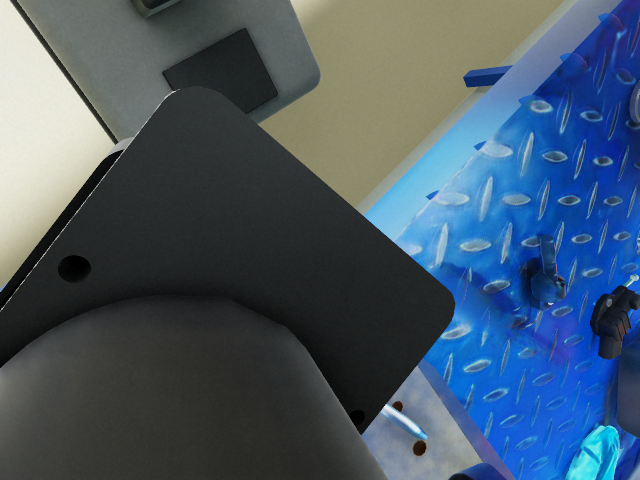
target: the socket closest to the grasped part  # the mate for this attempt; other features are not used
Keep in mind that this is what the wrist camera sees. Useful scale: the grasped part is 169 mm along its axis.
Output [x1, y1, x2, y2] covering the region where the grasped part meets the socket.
[350, 380, 450, 480]
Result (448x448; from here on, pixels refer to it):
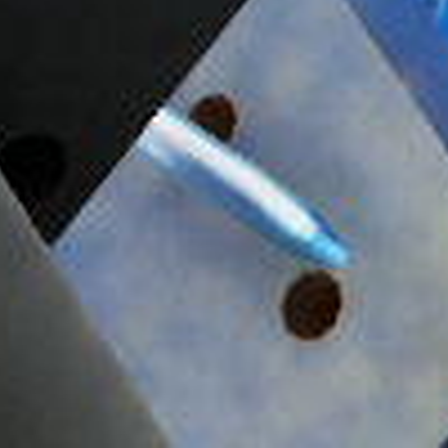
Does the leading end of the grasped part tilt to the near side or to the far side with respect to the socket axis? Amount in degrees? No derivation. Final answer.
near side, 16°
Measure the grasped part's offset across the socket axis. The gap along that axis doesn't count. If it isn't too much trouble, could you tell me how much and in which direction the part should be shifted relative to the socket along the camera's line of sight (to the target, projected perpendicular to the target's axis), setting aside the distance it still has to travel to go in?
4.1 mm away from the camera
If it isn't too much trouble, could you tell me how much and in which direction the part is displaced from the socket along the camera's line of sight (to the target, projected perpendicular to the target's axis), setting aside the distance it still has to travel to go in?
4.1 mm toward the camera
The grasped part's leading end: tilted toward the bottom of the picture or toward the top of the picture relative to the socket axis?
down
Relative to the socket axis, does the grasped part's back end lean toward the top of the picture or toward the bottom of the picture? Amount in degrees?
up, 3°
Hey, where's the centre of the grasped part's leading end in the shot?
(340, 257)
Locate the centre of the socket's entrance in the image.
(311, 306)
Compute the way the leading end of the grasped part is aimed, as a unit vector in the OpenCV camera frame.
[0.76, 0.59, 0.27]
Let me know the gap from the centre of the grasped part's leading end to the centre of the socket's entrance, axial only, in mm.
4.9 mm
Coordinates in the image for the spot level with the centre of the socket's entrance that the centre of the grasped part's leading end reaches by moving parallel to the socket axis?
(364, 271)
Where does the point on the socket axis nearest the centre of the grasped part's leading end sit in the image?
(287, 292)
